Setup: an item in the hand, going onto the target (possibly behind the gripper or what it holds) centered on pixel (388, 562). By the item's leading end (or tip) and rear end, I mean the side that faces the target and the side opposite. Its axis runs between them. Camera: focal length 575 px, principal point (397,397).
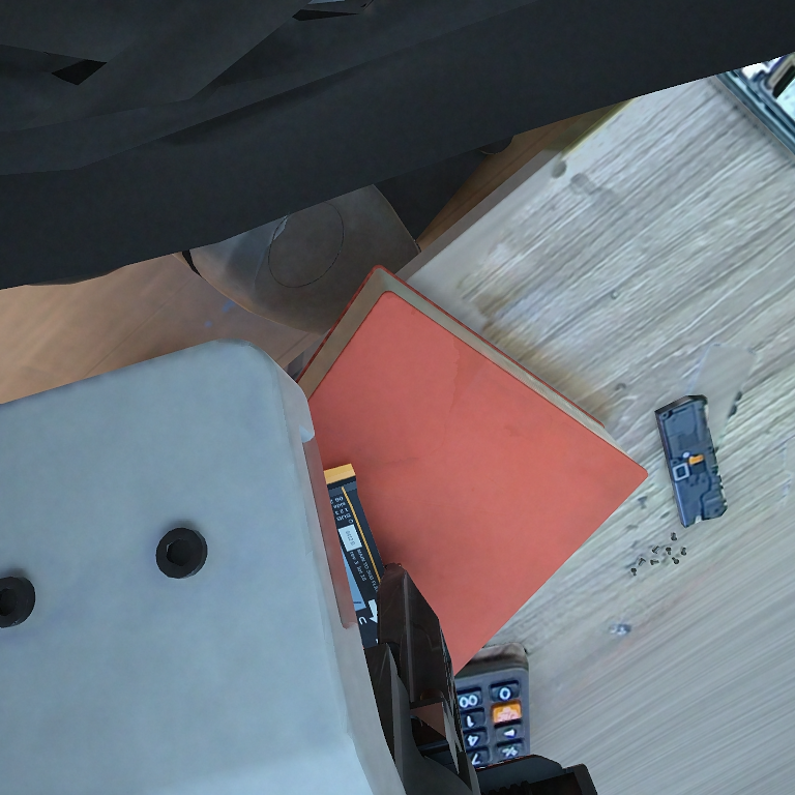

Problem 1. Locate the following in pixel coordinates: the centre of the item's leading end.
(360,572)
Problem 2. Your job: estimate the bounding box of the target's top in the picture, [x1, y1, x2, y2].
[131, 287, 655, 744]
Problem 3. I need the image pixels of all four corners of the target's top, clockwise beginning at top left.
(386,287), (655,471), (390,744), (131,650)
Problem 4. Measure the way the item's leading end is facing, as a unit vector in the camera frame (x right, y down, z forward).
[-0.10, -0.41, 0.90]
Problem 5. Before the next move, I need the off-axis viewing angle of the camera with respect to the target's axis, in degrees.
41.2
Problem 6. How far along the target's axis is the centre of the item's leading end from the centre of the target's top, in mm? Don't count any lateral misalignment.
4.3 mm
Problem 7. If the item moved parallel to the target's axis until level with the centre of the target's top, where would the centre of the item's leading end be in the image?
(360,564)
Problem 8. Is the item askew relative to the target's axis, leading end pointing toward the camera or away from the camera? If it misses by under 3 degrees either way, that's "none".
none
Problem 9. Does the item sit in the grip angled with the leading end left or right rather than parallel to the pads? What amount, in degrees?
Hard to tell from this view: somewhere between 21.0 degrees left and 16.0 degrees right. I'd look again from closer, or from another side.
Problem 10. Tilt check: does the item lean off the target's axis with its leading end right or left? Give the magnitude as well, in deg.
0.5 degrees right
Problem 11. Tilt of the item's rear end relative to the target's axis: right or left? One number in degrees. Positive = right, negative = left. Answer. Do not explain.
-0.5
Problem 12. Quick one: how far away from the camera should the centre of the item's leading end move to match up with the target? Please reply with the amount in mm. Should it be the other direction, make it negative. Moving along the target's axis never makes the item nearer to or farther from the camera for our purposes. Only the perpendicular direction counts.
0.9
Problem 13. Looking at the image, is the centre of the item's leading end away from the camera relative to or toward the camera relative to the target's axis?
Toward
